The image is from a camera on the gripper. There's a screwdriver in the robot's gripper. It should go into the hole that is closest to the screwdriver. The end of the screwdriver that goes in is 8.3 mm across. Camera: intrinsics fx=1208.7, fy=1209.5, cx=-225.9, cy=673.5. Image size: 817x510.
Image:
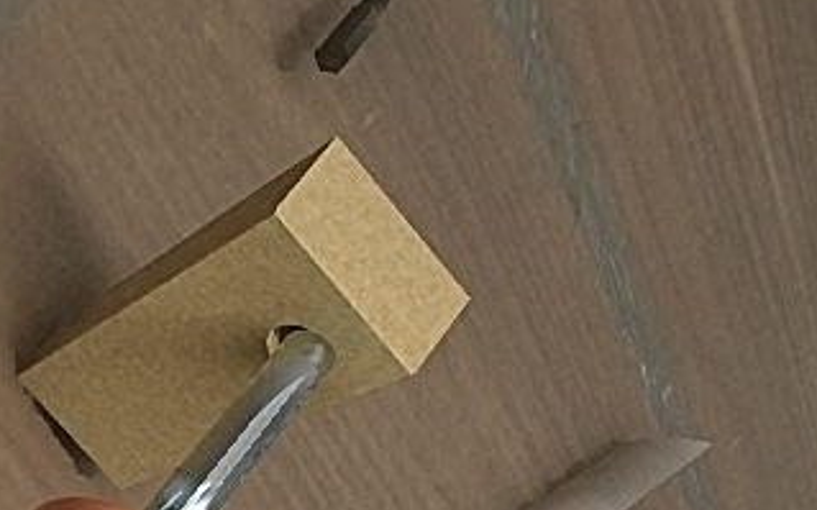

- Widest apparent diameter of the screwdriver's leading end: 56 px
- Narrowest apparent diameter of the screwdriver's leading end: 40 px
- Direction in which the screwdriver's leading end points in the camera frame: [0.64, -0.72, 0.27]
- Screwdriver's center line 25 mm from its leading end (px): (220, 461)
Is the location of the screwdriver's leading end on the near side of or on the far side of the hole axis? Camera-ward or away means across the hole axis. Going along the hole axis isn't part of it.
Near side
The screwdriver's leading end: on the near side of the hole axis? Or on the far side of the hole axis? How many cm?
Near side, 0.36 cm
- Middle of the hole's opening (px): (297, 350)
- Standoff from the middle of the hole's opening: 0.21 cm
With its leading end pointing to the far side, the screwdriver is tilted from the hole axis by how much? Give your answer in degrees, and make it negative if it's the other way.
0
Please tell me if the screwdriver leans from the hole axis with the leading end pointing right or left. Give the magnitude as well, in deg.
Right, 1 degree
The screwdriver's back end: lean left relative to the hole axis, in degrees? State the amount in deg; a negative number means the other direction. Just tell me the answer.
1
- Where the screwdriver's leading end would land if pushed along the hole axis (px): (317, 342)
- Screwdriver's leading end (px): (310, 351)
